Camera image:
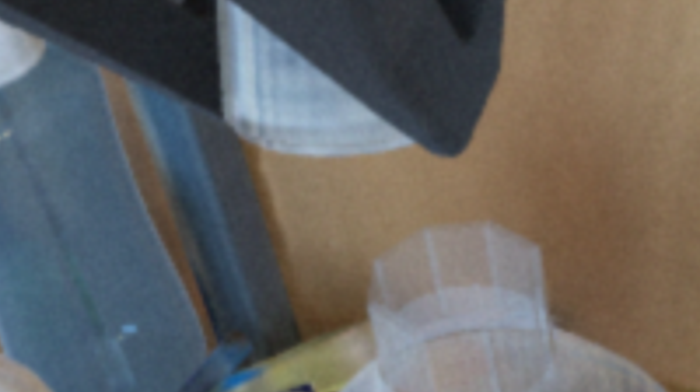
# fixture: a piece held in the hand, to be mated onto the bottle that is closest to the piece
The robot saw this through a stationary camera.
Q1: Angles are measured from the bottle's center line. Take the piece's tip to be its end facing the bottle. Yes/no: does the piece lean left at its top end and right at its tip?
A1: no
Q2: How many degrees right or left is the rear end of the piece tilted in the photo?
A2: 10° right.
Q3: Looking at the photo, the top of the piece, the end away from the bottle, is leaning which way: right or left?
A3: right
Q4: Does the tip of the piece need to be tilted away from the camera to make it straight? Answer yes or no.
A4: yes
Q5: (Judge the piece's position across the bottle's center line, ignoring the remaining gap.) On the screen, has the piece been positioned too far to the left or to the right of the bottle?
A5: It has been positioned too far to the left.
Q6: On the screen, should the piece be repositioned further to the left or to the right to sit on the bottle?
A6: It should be repositioned further to the right.
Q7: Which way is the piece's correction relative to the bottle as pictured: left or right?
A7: Right
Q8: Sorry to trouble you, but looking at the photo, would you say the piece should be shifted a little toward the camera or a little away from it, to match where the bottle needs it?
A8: toward
